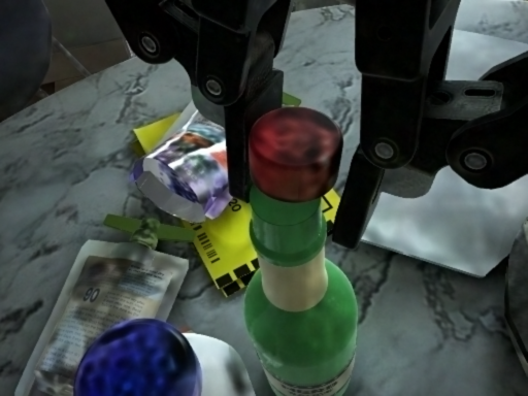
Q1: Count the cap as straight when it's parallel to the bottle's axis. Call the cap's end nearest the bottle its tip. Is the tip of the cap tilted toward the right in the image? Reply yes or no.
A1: no

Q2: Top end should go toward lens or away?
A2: toward

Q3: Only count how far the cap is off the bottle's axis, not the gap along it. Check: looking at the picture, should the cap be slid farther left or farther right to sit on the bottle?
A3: Farther left

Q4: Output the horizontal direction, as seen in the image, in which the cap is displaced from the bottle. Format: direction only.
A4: right
